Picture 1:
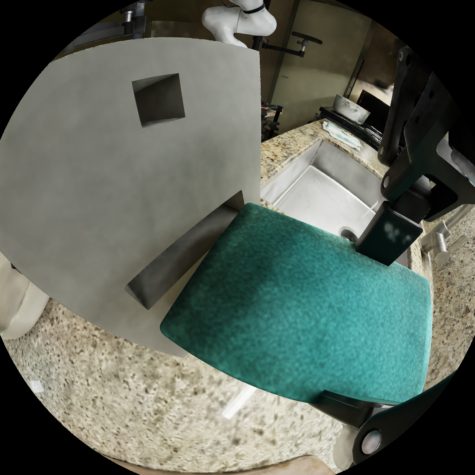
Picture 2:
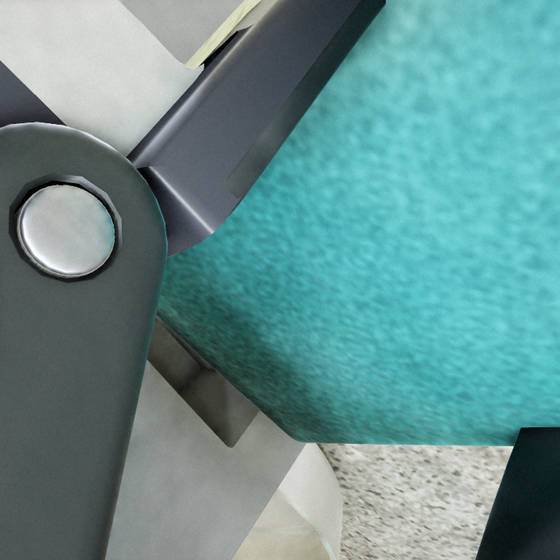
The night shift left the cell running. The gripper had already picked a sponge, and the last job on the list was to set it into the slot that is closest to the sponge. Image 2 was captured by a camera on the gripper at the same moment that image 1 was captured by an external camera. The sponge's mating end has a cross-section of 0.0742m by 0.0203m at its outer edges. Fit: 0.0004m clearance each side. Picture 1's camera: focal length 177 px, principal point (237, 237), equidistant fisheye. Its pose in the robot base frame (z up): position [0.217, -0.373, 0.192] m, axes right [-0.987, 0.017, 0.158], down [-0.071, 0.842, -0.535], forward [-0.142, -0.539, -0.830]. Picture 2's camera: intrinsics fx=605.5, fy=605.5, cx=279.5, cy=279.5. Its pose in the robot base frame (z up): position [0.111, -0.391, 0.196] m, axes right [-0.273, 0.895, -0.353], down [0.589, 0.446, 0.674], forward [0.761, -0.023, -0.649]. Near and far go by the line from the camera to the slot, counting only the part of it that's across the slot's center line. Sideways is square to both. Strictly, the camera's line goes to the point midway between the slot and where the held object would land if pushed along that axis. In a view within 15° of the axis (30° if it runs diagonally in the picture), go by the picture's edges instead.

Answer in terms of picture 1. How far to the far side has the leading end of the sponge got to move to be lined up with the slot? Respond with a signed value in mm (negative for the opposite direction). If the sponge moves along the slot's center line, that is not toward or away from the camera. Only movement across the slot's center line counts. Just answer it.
-3
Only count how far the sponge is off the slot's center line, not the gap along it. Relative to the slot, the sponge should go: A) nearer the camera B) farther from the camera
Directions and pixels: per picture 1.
A
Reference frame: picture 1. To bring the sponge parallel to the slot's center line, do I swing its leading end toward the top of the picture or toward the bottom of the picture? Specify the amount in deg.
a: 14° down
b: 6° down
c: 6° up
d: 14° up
c
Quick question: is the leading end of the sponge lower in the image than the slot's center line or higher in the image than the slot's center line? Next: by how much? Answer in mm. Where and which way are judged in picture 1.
4 mm lower
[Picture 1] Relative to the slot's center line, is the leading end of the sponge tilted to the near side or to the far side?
near side
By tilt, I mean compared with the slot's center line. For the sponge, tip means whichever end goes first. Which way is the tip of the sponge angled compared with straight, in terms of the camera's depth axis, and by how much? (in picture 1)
Toward the camera, 10°
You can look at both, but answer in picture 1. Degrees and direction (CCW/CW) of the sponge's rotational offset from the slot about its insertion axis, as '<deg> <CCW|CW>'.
3 CCW
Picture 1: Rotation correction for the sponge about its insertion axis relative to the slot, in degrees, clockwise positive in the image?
+3
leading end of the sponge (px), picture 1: (211, 261)
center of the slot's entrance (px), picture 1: (198, 242)
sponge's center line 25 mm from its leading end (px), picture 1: (264, 285)
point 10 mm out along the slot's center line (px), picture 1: (214, 252)
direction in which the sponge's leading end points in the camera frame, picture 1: [-0.89, -0.37, 0.26]
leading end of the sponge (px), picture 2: (204, 307)
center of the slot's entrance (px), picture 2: (162, 311)
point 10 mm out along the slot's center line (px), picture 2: (186, 313)
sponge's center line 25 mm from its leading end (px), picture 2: (273, 285)
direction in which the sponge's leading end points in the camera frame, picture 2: [-0.60, 0.20, 0.78]
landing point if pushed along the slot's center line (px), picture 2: (181, 306)
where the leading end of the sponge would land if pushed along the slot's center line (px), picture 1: (196, 251)
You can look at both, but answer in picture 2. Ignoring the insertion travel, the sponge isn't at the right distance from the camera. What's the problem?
It's too far from the camera.
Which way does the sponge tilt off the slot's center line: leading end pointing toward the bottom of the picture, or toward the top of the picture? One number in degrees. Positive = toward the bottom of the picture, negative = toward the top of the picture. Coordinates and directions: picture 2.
11
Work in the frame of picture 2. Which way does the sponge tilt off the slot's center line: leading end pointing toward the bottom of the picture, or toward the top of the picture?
down
